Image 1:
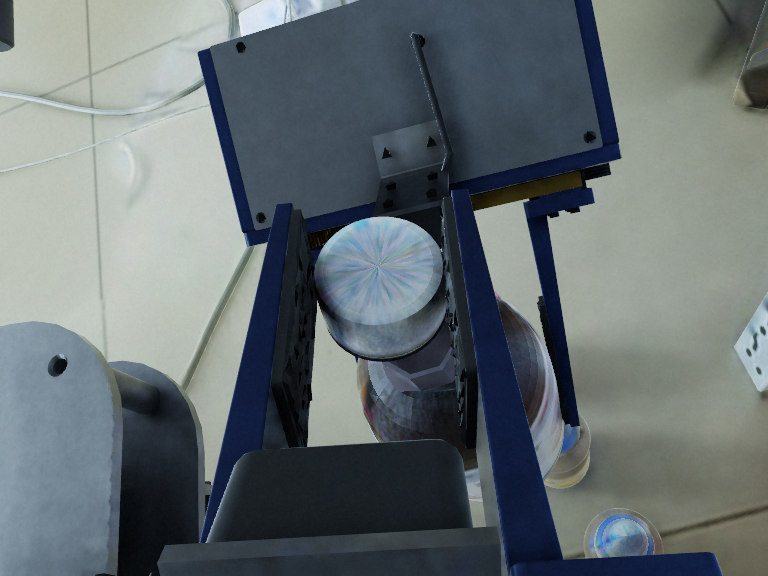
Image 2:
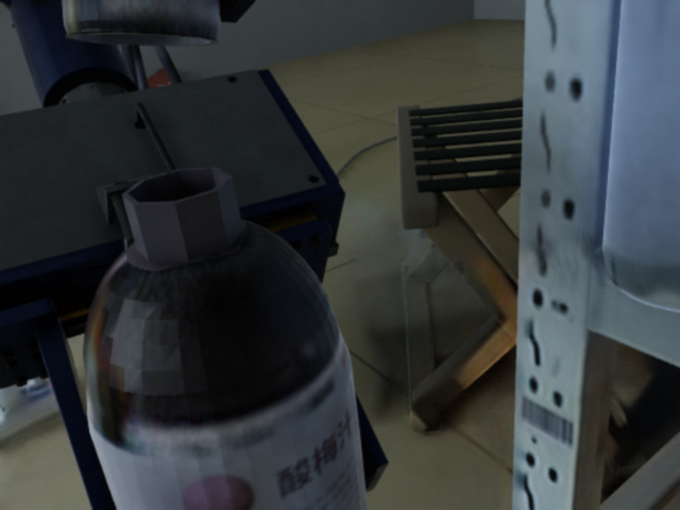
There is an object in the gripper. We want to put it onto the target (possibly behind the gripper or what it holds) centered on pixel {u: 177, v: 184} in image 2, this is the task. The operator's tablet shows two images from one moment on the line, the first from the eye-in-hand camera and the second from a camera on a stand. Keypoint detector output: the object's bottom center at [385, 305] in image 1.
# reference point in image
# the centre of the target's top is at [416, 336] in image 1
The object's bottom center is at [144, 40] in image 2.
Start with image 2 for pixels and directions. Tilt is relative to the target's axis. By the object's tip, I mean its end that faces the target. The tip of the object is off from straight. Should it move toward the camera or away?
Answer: away
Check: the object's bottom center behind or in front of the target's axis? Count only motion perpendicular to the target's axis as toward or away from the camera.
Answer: In front
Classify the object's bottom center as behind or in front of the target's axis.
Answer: In front
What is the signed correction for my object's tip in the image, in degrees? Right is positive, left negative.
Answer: 10°
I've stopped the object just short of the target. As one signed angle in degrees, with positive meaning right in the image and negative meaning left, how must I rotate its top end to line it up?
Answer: -10°
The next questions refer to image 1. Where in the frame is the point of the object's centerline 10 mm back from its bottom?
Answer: [380, 284]
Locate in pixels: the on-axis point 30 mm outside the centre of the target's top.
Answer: [389, 301]
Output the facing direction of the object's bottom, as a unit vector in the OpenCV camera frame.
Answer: [0.10, 0.52, 0.85]
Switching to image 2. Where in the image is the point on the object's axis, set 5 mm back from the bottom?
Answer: [143, 15]
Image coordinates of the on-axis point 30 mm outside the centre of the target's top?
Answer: [147, 57]
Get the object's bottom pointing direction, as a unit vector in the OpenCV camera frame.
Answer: [-0.01, 0.97, 0.24]
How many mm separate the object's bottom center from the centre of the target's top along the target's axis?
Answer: 34 mm
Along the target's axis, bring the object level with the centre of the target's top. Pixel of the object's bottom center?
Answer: [178, 187]
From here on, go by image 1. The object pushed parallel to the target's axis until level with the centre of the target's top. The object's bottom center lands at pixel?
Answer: [416, 344]
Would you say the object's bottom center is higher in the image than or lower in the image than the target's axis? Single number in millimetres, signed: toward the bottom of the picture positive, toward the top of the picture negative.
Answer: 3
